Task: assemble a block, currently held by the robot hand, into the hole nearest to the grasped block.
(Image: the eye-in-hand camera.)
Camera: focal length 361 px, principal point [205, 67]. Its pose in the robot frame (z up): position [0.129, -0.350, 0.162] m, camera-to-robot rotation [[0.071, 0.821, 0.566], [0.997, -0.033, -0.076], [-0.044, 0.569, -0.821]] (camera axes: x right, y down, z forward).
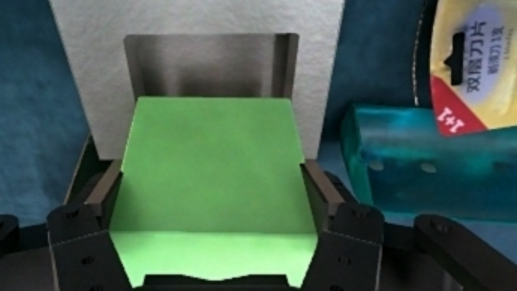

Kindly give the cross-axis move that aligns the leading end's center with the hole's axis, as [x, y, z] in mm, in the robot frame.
[-26.7, 1.0, 0.0]

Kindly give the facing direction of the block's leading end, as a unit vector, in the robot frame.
[-0.04, 0.01, -1.00]

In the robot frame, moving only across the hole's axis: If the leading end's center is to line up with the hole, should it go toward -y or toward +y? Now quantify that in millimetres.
+y, 1.0 mm

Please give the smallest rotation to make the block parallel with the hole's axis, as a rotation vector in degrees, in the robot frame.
[-1, -2, 0]

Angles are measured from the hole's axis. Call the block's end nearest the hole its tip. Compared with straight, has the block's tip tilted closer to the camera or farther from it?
Closer to the camera.

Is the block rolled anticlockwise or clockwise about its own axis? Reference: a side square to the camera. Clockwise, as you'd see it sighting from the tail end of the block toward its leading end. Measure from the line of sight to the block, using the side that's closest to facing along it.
Anticlockwise

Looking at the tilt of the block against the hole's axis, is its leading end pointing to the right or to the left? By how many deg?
0 degrees

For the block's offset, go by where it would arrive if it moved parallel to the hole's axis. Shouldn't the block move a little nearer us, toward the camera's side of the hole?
Yes
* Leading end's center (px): [213, 140]
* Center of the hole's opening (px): [211, 94]
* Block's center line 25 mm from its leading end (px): [211, 181]
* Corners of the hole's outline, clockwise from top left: [120, 34], [299, 30], [287, 142], [143, 143]
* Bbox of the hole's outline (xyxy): [120, 30, 299, 143]
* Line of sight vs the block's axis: 48 degrees
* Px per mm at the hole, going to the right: 2.1
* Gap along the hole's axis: 3.8 mm
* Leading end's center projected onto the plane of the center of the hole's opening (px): [213, 134]
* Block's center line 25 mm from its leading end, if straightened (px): [211, 180]
